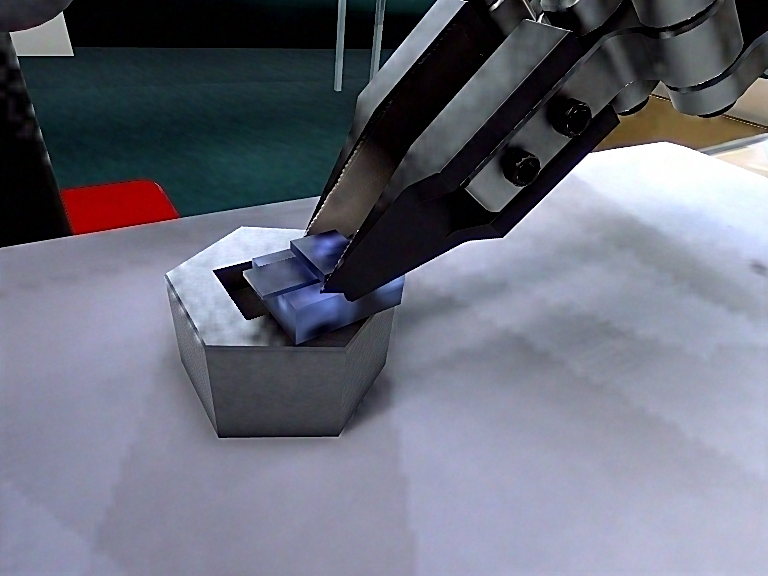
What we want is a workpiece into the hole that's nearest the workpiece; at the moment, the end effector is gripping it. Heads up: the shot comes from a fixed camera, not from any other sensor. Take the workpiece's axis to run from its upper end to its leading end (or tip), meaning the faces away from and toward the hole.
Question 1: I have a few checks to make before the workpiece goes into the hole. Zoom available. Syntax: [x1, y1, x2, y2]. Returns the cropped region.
[140, 100, 570, 530]
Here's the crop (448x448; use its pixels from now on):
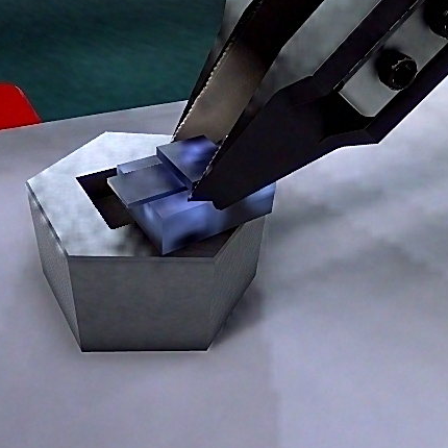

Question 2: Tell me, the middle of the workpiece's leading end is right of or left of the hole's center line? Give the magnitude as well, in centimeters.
0.96 cm right

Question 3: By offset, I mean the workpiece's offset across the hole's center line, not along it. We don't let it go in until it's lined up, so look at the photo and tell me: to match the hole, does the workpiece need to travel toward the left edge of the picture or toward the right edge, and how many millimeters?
Toward the left edge, 9.6 mm

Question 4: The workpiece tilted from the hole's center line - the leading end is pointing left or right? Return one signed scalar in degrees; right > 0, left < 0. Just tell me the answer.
1

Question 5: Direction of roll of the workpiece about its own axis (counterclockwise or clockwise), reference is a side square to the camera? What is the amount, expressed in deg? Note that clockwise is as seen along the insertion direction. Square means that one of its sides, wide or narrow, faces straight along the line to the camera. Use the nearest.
32° counterclockwise

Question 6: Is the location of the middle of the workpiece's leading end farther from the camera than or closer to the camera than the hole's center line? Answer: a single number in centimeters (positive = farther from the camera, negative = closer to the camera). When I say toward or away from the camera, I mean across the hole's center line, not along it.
-0.79

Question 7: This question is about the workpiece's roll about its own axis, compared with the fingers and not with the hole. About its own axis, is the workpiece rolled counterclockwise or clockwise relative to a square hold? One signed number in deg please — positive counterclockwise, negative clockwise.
17

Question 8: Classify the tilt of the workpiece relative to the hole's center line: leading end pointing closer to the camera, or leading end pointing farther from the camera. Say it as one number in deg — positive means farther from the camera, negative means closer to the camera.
0
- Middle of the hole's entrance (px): [151, 185]
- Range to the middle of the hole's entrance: 11.0 cm
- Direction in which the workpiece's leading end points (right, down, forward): [-0.10, 0.80, 0.59]
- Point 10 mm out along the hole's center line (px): [151, 146]
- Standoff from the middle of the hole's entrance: 0.04 cm
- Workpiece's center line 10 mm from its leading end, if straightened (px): [198, 167]
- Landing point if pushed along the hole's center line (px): [196, 208]
